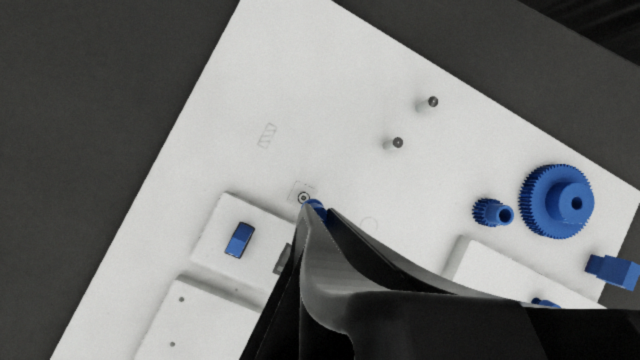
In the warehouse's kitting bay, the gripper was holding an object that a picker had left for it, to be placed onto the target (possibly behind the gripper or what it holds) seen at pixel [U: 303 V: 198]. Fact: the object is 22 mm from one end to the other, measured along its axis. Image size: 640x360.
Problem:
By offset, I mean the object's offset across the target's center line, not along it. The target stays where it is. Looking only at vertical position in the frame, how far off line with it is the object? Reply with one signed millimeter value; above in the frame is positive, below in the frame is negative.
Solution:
-5.4 mm
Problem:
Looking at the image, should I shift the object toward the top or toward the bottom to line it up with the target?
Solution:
Shift it toward the top of the image.
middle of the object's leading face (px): (311, 209)
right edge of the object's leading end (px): (323, 208)
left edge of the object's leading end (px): (300, 210)
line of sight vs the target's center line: 7°
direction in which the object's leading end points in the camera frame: [-0.25, -0.22, 0.94]
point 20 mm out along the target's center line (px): (306, 201)
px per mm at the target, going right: 1.5
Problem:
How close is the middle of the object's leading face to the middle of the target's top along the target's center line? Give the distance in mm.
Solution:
Can't tell exactly from nearly end-on: roughly 7 to 24 mm. A side view would help.
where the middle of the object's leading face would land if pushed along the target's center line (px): (309, 206)
